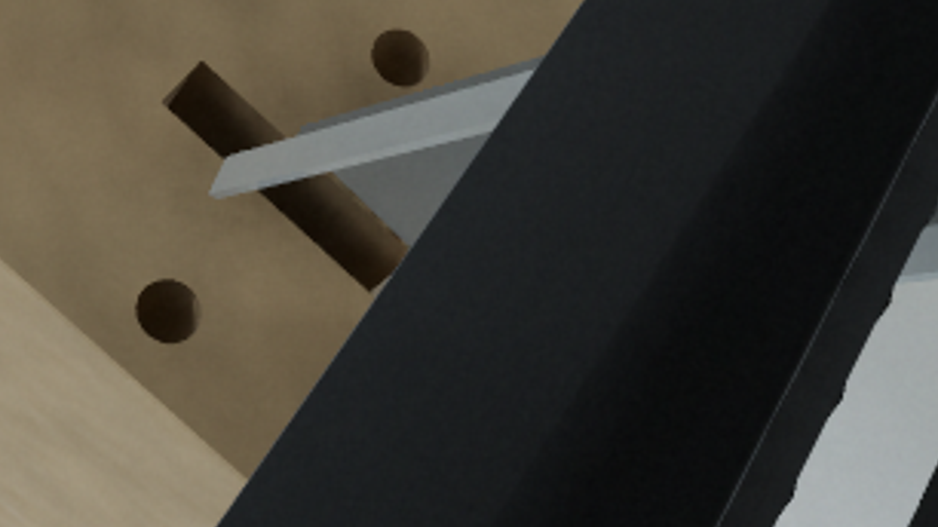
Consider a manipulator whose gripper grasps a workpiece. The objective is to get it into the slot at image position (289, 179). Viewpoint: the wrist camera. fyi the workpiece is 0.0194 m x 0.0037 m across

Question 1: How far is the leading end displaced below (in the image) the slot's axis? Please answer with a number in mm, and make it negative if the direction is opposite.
6

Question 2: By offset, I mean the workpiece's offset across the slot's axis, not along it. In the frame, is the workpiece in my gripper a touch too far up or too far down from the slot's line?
down

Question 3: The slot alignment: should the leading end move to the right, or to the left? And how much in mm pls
2 mm left

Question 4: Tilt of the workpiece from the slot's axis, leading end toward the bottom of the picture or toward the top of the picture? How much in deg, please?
10 degrees up

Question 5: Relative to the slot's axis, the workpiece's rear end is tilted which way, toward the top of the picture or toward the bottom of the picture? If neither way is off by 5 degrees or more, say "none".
down

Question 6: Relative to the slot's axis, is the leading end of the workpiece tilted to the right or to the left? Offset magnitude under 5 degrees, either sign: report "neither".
left

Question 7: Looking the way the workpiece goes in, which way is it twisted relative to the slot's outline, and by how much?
Counterclockwise, 17°

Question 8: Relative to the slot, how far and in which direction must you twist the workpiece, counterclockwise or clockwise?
Twist it 17° clockwise.
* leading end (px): (337, 242)
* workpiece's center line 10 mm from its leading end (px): (410, 228)
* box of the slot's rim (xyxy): [160, 60, 414, 299]
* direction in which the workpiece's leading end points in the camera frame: [-0.54, 0.08, 0.84]
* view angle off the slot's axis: 26 degrees
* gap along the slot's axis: 5 mm
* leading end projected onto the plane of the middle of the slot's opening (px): (313, 264)
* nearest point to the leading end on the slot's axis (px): (312, 155)
